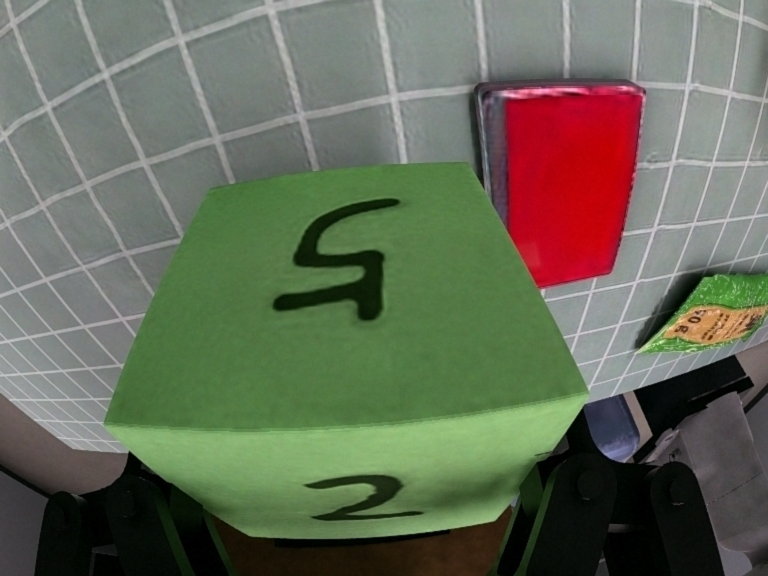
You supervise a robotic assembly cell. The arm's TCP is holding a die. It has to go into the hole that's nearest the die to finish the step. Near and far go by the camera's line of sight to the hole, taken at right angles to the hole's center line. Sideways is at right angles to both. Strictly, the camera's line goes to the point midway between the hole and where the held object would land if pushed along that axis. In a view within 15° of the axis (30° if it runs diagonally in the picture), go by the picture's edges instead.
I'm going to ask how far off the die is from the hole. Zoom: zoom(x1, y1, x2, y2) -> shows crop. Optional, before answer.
zoom(220, 126, 670, 576)
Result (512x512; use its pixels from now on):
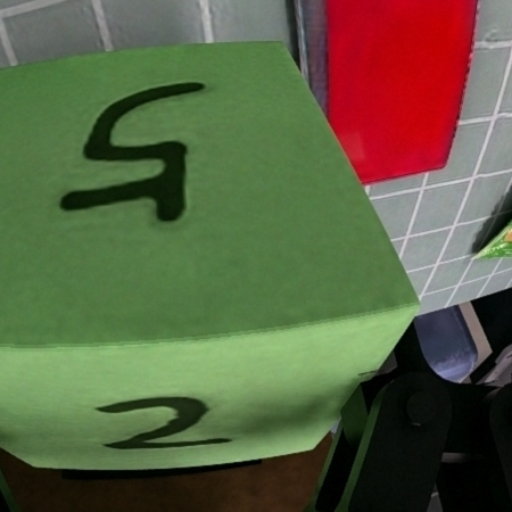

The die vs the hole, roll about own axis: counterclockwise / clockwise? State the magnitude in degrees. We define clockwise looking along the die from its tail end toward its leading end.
0.8° clockwise

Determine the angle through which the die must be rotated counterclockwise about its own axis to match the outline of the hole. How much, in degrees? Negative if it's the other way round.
0.8

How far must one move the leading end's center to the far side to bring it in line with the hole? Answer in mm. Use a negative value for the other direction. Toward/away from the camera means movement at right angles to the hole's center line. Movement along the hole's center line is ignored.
11

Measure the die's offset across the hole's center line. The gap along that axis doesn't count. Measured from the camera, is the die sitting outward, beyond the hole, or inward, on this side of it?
Inward

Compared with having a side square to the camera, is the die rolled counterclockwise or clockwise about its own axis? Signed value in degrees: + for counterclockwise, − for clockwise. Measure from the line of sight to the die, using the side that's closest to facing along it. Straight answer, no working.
-8.4

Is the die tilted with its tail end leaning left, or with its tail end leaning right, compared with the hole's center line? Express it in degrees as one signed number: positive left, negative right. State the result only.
-5.5

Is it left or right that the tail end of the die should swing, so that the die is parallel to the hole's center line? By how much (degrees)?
5.5° left
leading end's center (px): [165, 345]
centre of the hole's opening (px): [153, 385]
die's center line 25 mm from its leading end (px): [155, 298]
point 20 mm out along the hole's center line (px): [141, 366]
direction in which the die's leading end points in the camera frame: [0.05, 0.73, 0.68]
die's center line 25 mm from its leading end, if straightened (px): [146, 301]
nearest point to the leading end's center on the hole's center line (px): [120, 331]
